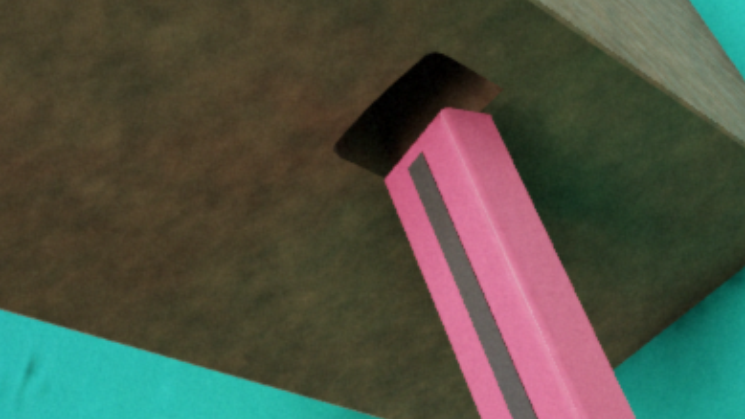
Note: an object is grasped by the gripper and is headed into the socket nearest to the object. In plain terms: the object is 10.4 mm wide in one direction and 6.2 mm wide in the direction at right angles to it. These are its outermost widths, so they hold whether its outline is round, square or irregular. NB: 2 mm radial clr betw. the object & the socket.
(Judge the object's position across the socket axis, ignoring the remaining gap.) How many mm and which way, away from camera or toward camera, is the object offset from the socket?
1.6 mm away from the camera.
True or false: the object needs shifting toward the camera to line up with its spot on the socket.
True
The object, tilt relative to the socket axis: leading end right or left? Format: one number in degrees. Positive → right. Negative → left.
0
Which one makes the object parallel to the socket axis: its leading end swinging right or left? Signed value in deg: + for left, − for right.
0
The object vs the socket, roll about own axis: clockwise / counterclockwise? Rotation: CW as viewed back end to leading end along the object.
Counterclockwise
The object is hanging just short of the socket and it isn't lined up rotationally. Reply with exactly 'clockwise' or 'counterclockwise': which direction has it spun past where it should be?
counterclockwise
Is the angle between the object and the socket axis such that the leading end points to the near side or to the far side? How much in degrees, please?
8° to the near side
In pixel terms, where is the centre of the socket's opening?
[415, 119]
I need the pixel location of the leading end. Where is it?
[434, 147]
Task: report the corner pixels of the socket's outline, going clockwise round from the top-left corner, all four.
[324, 149], [431, 46], [504, 89], [400, 185]
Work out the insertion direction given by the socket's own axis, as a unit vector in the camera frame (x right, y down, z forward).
[-0.31, -0.70, 0.64]
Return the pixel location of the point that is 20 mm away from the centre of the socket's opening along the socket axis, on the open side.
[484, 282]
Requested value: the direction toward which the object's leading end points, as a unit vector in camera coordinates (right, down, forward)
[-0.34, -0.77, 0.54]
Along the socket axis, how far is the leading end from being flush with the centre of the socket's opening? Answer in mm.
2.7 mm
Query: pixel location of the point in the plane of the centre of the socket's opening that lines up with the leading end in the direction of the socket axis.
[425, 127]
